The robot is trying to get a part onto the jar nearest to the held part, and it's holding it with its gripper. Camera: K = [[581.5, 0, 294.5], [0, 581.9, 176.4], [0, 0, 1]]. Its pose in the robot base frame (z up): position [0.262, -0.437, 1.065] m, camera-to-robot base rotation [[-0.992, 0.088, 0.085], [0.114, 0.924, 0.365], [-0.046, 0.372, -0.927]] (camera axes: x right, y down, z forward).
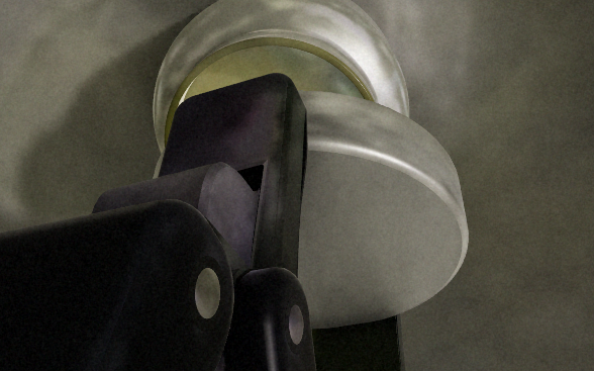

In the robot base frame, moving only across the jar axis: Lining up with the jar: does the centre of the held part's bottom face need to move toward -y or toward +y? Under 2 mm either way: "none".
none
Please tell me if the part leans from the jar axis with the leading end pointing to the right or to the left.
Left
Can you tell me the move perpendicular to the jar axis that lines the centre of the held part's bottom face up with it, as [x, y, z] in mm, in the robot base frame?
[9.5, -1.4, 0.0]
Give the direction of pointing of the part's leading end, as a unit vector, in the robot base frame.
[-0.05, -0.45, -0.89]
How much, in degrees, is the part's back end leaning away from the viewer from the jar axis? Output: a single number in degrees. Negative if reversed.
+27
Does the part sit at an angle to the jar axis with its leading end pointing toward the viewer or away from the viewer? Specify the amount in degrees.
Toward, 27 deg
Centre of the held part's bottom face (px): [305, 205]
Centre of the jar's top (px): [273, 150]
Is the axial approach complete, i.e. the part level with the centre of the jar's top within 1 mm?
No
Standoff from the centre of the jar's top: 34.2 mm
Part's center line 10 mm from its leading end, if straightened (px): [303, 226]
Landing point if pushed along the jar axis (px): [309, 151]
